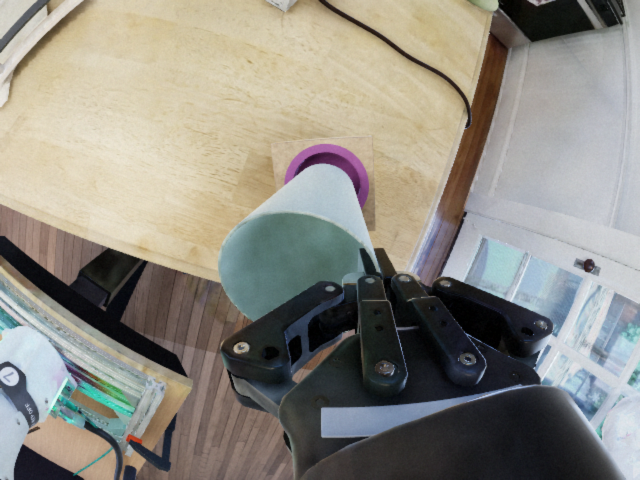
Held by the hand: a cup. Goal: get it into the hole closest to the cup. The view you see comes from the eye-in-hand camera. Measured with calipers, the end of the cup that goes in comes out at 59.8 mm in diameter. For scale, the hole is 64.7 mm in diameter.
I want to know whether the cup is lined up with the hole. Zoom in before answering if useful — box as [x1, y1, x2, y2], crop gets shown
[200, 120, 420, 340]
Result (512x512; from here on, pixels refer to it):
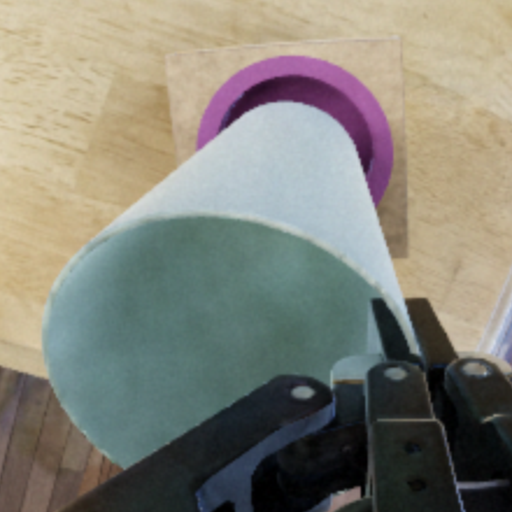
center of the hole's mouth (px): (293, 154)
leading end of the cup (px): (288, 168)
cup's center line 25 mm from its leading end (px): (280, 195)
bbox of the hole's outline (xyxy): [215, 75, 373, 230]
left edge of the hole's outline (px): (215, 153)
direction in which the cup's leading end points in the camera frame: [0.13, -0.53, 0.84]
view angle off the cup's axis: 23 deg
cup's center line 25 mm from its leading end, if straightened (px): (281, 184)
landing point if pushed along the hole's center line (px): (290, 163)
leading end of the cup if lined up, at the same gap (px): (290, 159)
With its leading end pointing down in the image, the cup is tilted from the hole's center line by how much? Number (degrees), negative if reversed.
-9
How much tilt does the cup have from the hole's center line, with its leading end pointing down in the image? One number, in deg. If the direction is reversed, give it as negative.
-9
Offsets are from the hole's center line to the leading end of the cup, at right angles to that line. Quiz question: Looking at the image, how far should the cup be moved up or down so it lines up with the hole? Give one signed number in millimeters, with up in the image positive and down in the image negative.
+3.6 mm
